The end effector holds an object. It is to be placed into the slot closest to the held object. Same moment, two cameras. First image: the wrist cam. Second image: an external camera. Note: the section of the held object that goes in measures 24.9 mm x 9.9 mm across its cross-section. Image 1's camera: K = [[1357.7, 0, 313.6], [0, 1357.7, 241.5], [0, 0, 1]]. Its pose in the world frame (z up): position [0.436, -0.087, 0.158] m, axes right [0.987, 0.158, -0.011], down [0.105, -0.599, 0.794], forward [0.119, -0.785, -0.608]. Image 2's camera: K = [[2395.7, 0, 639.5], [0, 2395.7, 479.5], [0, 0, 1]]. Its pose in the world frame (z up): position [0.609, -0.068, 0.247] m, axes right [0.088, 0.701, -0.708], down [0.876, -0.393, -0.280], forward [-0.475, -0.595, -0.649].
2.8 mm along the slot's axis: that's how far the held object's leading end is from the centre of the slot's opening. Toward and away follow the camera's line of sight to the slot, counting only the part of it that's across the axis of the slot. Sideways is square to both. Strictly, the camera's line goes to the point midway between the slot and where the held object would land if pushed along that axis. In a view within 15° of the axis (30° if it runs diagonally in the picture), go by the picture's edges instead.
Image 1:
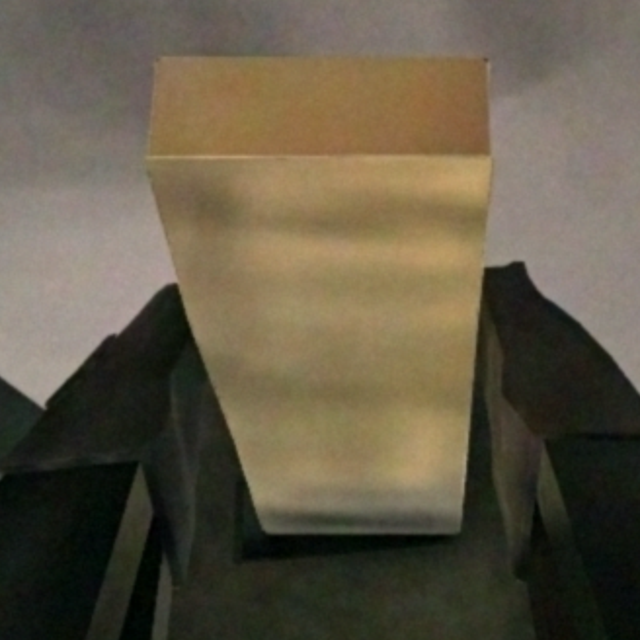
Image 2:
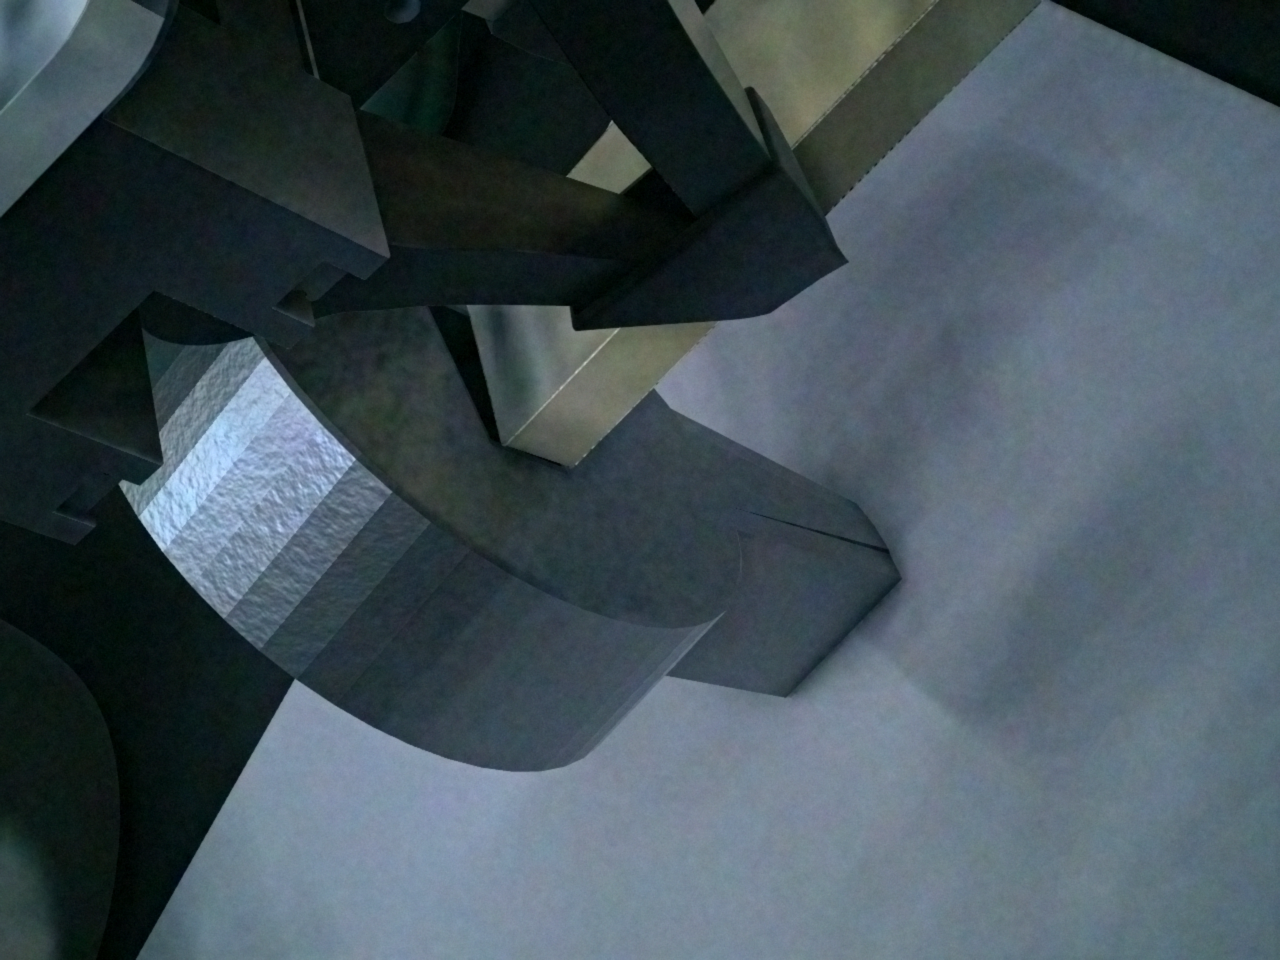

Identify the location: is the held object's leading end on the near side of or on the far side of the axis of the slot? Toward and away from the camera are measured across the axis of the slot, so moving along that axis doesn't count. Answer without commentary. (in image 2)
Near side
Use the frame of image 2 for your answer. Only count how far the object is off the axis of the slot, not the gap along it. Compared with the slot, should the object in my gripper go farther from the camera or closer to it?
It should go farther from the camera.
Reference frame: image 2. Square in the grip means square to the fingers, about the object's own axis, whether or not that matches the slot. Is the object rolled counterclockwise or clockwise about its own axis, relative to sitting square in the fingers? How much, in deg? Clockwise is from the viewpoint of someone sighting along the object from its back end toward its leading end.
2° clockwise
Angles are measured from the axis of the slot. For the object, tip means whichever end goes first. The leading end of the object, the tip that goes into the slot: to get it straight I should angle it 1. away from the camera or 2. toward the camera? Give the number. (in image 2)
2
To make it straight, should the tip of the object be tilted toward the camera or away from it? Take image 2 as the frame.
The tip should be tilted 10° toward the camera.
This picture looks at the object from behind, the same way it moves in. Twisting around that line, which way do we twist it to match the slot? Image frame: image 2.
Counterclockwise.
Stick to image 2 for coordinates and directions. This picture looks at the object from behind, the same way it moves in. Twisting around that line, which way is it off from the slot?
Clockwise.
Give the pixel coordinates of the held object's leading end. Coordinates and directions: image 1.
(362, 497)
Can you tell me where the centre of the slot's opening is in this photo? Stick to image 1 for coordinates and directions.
(340, 510)
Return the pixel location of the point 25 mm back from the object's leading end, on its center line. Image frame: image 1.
(353, 409)
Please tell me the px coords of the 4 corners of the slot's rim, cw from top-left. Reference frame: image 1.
(243, 482), (439, 460), (444, 540), (241, 560)
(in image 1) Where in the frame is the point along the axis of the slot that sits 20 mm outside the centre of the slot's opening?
(305, 434)
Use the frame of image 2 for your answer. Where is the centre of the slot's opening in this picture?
(491, 380)
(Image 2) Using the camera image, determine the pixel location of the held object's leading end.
(515, 382)
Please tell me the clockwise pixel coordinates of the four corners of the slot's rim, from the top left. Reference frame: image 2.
(423, 297), (492, 326), (562, 467), (491, 440)
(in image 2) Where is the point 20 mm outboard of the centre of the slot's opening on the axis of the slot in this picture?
(595, 257)
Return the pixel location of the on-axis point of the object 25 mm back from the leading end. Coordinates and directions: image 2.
(646, 242)
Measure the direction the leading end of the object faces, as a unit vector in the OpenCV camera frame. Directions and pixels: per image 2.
[-0.61, 0.60, 0.52]
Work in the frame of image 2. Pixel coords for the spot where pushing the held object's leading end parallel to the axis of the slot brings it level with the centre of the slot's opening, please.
(501, 399)
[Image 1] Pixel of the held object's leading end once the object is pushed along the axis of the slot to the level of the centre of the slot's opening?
(366, 507)
